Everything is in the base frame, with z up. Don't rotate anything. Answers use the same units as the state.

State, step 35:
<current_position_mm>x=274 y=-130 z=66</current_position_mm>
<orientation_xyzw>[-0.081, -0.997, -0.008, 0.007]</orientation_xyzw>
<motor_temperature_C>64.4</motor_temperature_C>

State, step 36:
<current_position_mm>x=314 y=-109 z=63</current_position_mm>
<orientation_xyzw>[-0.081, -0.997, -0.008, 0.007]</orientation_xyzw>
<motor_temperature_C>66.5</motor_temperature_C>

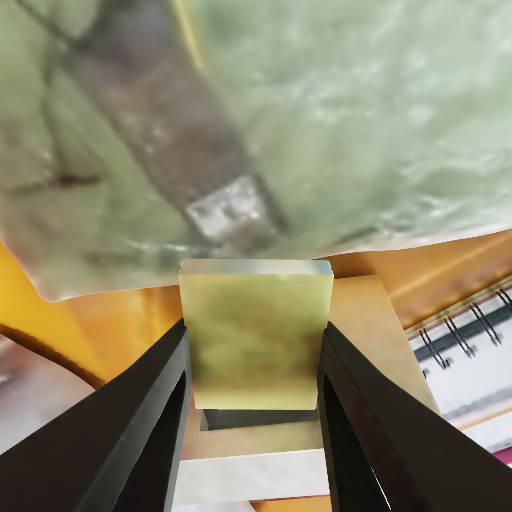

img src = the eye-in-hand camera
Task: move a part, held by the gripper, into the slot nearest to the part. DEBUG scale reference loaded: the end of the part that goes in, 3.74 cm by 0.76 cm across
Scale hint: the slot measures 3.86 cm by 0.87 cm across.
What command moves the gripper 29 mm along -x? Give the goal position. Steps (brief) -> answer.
Now at x=314 y=-109 z=63
Move by x=-29 y=0 z=0
x: 314 - 29 = 285
y: -109 + 0 = -109
z: 63 + 0 = 63
Answer: x=285 y=-109 z=63
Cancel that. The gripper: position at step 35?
x=274 y=-130 z=66
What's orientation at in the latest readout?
[-0.081, -0.997, -0.008, 0.007]
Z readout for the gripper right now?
63 mm
